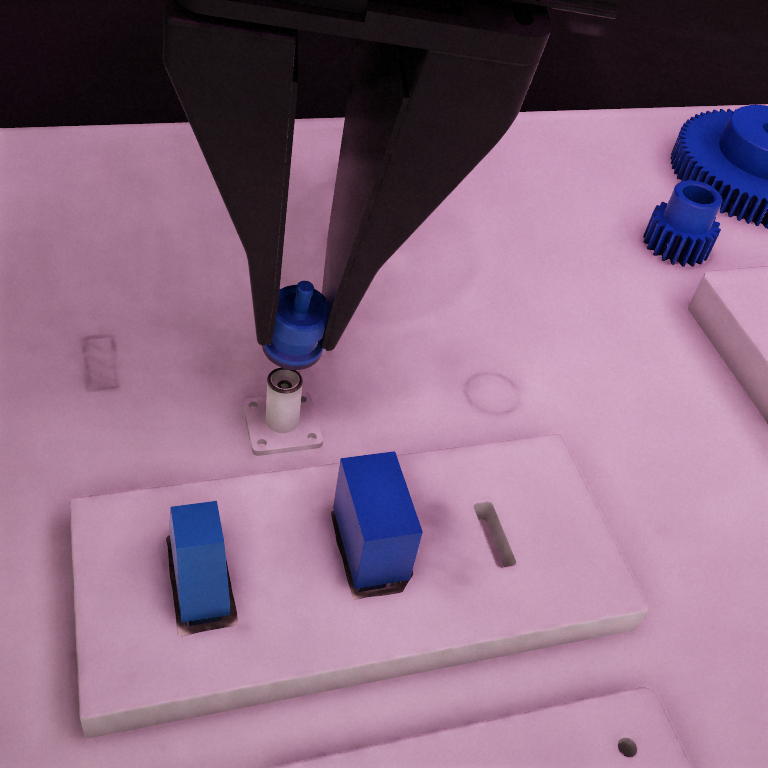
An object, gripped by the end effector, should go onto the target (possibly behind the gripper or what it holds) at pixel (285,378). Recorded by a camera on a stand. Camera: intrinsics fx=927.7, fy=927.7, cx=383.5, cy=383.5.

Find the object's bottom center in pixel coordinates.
(292, 346)

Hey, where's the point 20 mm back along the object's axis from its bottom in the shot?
(304, 292)

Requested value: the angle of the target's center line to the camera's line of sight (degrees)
44°

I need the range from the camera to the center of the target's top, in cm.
22.1 cm

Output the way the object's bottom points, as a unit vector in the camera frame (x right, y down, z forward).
[-0.21, 0.56, 0.80]

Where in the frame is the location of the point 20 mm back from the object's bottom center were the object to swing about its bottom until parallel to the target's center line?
(296, 281)

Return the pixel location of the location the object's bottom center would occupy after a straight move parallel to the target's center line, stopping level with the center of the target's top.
(290, 366)

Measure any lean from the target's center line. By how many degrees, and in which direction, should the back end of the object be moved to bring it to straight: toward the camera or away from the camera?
9°, away from the camera

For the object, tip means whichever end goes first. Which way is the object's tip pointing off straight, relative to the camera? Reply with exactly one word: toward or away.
away

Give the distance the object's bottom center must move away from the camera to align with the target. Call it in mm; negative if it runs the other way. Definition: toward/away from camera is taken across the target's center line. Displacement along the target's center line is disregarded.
-4.3

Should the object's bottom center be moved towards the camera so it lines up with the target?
Yes
